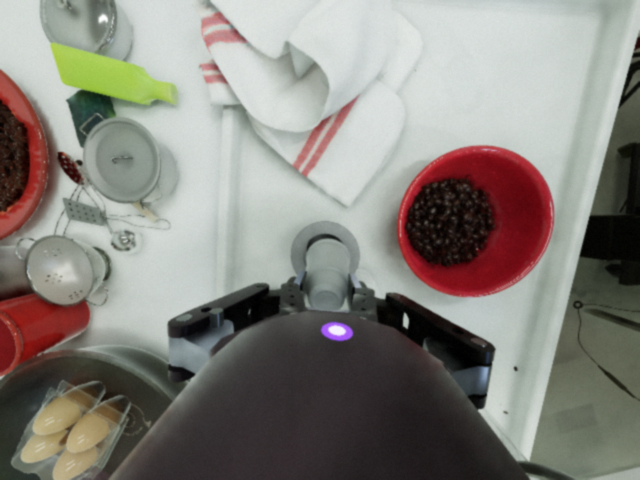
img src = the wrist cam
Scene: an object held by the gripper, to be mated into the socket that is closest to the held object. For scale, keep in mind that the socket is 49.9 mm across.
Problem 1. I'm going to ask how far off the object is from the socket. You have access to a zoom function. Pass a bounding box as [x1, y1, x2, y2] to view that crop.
[280, 190, 410, 320]
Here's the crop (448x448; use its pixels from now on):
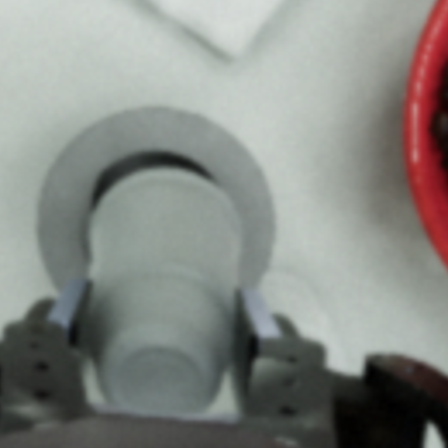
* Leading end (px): (165, 237)
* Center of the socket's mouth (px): (154, 227)
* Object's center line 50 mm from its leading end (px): (160, 328)
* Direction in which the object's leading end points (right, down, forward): [0.06, -0.36, 0.93]
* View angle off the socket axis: 11°
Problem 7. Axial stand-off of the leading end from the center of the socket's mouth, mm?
Unclear when looking along the axis: probably 4 to 28 mm. A side view would help.
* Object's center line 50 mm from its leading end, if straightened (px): (163, 278)
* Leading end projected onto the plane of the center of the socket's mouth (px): (165, 230)
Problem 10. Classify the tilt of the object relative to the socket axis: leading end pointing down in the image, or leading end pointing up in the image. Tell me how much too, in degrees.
Up, 15°
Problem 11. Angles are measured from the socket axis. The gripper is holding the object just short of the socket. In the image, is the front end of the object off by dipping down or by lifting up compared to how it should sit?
up
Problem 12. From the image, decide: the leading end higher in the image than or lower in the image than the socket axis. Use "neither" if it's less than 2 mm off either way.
neither
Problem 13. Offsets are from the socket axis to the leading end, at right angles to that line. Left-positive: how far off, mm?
-3.4 mm
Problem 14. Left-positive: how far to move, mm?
3.4 mm
